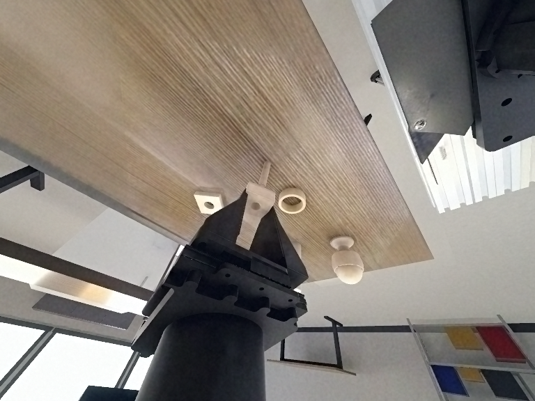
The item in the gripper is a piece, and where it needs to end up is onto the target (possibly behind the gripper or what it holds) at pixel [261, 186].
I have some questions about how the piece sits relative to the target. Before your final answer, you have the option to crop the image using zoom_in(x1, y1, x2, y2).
zoom_in(190, 140, 290, 240)
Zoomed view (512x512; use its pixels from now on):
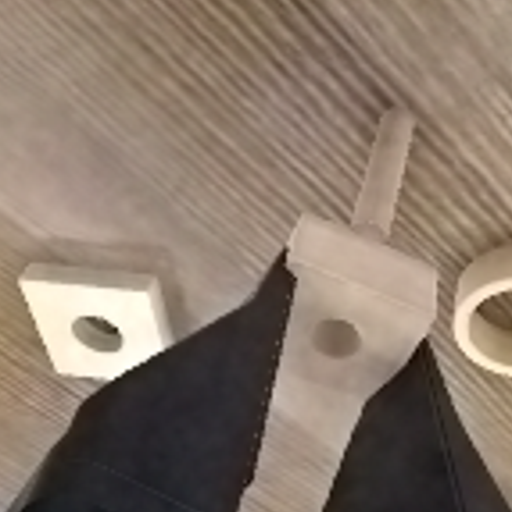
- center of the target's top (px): x=367, y=237
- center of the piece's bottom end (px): x=346, y=288
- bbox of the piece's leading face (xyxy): [256, 209, 442, 357]
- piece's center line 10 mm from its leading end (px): x=340, y=320
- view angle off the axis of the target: 39°
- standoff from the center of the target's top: 14.7 mm
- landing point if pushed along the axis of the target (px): x=357, y=245
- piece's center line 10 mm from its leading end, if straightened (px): x=337, y=321

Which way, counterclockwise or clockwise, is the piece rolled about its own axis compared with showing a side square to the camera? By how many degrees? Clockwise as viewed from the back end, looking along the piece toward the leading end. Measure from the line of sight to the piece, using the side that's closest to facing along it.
clockwise, 14°

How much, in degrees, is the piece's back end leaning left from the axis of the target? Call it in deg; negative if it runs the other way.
-2

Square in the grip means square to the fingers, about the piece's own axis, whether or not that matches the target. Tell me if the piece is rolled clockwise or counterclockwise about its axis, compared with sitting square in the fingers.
counterclockwise

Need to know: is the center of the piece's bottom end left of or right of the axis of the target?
left
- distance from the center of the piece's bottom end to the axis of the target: 3.2 mm
